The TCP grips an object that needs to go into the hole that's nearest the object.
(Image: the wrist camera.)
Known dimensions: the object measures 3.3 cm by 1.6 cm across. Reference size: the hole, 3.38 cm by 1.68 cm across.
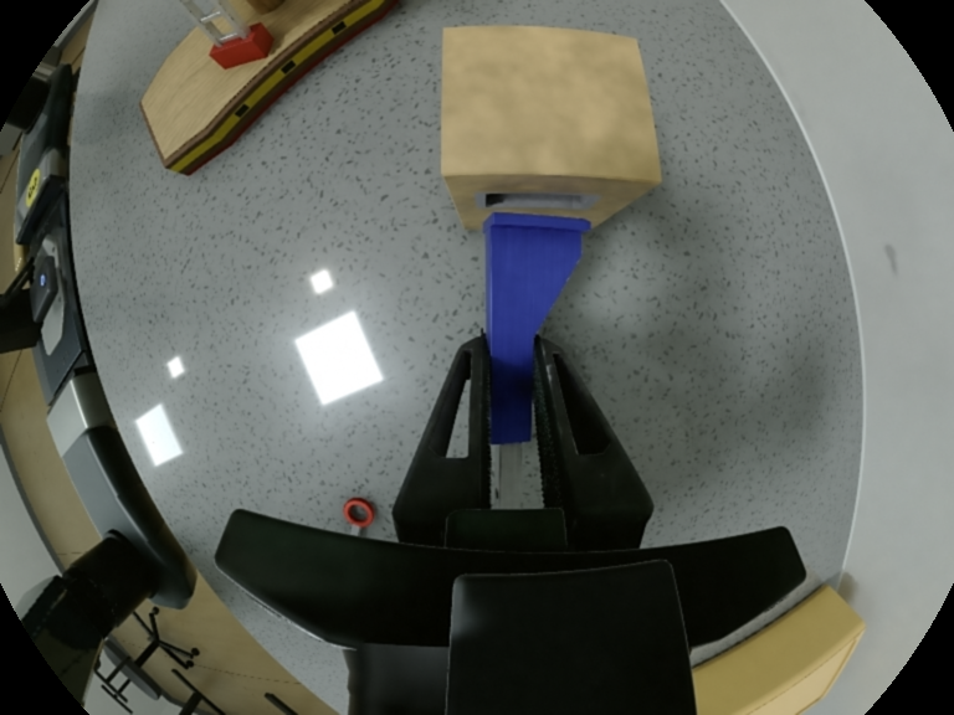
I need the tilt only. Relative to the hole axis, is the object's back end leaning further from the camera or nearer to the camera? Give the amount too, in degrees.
0°
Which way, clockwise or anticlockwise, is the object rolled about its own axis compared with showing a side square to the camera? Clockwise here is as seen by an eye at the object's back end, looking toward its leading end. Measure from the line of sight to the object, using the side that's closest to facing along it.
Clockwise
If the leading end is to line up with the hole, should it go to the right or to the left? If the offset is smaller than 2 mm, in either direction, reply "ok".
ok
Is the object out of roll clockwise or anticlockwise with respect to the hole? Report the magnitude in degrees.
12° clockwise
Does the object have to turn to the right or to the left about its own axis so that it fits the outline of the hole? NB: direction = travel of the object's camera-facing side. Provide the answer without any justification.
Left
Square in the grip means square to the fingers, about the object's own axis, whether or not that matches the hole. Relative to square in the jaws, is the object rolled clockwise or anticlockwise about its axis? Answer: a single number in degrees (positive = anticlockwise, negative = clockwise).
-12
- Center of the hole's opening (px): (536,200)
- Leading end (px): (536,219)
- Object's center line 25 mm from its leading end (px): (537,294)
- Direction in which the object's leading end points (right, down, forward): [-0.01, -0.99, -0.16]
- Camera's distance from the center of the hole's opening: 12.4 cm
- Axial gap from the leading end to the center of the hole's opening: 6.7 mm
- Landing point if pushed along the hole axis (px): (535,200)
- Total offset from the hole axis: 0.3 mm
